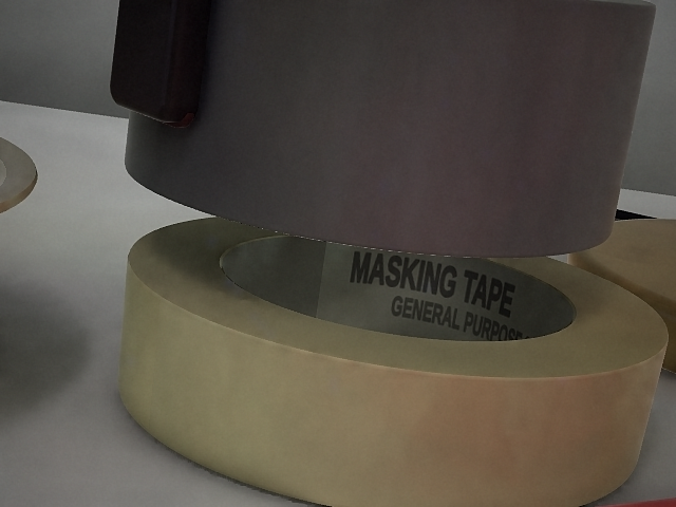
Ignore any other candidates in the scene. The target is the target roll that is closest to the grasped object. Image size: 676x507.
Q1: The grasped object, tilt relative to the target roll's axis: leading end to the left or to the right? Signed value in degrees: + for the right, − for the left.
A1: -0.3
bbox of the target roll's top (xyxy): [129, 212, 670, 375]
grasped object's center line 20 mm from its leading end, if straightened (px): (381, 97)
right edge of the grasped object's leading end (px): (611, 226)

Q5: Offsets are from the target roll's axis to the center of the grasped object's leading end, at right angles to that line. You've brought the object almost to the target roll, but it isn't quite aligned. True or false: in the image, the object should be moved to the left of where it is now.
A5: False
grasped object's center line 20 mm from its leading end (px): (382, 97)
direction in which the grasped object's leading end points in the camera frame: [-0.14, 0.96, 0.25]
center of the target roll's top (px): (397, 279)

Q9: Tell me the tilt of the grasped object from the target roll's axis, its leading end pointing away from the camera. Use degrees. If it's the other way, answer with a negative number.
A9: 0.1
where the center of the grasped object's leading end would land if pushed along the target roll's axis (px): (357, 268)
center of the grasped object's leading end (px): (368, 190)
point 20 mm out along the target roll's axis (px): (411, 188)

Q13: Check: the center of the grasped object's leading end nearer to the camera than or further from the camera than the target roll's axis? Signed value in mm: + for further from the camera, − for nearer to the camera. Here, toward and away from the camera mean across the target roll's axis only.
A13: 4.3

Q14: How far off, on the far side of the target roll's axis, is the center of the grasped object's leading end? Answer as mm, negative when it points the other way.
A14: 4.3
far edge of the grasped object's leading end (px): (377, 151)
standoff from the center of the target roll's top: 17.3 mm
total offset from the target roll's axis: 9.8 mm
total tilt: 0.3°
